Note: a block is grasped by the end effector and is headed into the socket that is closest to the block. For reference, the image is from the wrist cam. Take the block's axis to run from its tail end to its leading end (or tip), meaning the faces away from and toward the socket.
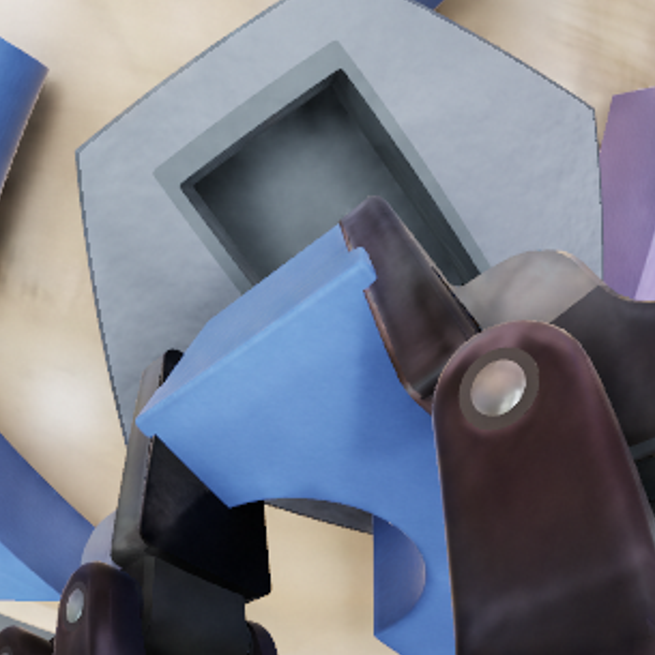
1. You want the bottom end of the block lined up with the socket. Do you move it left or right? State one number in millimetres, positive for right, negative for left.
-4.0
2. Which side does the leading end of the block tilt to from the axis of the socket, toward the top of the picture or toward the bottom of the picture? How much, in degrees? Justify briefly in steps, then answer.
Leading end at x=393, y=408
30 mm back along its center line: x=403, y=506
If it were straight, that would be at x=439, y=487
The difference has a component of 17.6 px toward the bottom of the picture
At about 5.25 px/mm, that's 17.6 / 5.25 = 3.4 mm
Its tail end leans asin(3.4 / 30) = 7° that way, so its leading end points toward the top of the picture
Answer: Up, 7°
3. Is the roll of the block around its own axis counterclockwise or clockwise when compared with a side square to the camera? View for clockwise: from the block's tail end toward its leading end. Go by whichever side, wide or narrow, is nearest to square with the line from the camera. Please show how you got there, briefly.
Across its leading end, its midline runs from x=320, y=451 to x=471, y=358
Square to the camera, that would run from x=303, y=418 to x=483, y=395
So it's rolled about 28° counterclockwise
Answer: Counterclockwise
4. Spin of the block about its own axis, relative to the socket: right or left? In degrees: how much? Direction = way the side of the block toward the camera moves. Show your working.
Across its leading end, its midline runs from x=320, y=451 to x=471, y=358
Matched to the socket, that would run from x=318, y=449 to x=473, y=360
So it's rolled about 2° left
Answer: Left, 2°
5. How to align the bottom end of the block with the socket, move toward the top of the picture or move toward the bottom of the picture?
Up
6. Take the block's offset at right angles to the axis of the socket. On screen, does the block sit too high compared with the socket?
No
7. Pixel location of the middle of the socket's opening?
x=372, y=281
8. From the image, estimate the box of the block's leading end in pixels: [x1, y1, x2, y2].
[206, 206, 548, 546]
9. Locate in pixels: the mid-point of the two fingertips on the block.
x=289, y=321
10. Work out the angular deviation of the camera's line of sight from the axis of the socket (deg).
16°
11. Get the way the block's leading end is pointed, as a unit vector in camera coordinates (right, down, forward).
[0.08, -0.23, 0.97]
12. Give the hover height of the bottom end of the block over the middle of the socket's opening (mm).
5.4 mm
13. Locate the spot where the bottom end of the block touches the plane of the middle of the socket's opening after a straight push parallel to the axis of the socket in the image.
x=387, y=398
